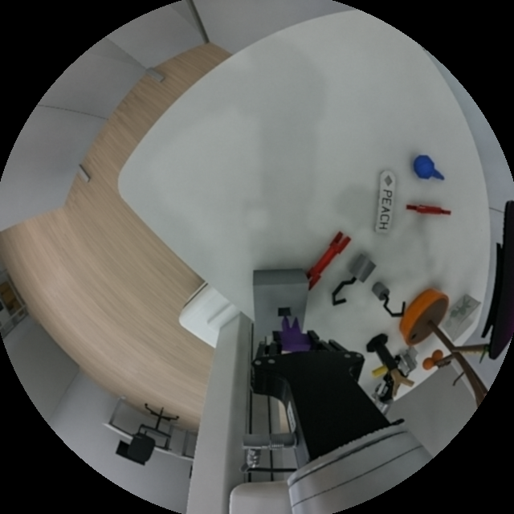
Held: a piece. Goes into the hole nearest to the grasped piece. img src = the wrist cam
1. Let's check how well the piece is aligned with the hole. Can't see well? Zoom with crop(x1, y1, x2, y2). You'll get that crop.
crop(250, 270, 350, 370)
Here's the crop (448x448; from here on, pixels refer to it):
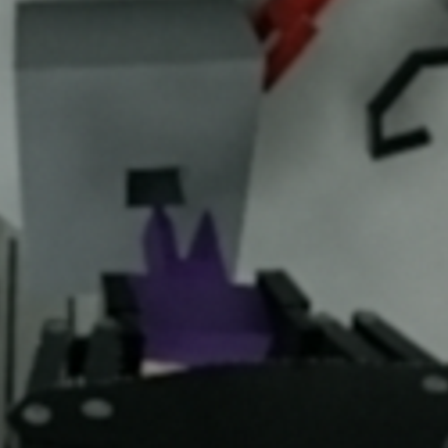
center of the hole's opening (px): (157, 187)
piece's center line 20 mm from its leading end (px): (186, 276)
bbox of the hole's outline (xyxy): [124, 165, 190, 209]
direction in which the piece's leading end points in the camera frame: [0.00, -0.38, 0.93]
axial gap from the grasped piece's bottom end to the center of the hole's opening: 9 mm
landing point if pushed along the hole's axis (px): (171, 203)
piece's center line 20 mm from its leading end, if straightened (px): (187, 276)
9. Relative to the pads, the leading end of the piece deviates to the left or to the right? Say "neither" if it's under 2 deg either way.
neither
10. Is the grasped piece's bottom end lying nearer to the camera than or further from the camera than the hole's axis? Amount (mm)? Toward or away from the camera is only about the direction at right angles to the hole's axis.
7 mm further
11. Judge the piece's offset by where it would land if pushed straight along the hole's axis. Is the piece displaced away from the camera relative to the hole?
Yes
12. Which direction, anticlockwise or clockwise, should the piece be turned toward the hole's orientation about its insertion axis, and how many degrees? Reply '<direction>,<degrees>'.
anticlockwise,13
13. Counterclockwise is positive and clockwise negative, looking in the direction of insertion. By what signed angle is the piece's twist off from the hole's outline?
-13°
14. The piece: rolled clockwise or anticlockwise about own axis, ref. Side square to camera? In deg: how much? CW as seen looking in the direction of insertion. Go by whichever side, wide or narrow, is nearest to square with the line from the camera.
26 deg clockwise
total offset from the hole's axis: 7 mm
